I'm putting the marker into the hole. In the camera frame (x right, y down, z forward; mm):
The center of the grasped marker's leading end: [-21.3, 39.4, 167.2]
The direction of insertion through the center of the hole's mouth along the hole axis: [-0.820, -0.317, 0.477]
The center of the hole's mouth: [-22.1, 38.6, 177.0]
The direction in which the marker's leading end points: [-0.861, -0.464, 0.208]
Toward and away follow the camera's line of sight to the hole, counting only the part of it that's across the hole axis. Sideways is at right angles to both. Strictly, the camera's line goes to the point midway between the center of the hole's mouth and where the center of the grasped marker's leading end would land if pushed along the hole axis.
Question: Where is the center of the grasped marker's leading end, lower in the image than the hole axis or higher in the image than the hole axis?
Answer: Lower
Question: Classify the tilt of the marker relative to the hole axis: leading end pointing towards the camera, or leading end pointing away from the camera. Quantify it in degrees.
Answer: Towards, 18°
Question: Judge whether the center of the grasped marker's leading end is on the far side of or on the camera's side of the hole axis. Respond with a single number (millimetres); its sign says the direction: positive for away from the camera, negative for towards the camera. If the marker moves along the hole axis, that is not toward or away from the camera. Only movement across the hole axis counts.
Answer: -7.6
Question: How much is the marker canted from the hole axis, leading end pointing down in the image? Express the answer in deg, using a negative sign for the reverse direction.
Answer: -2
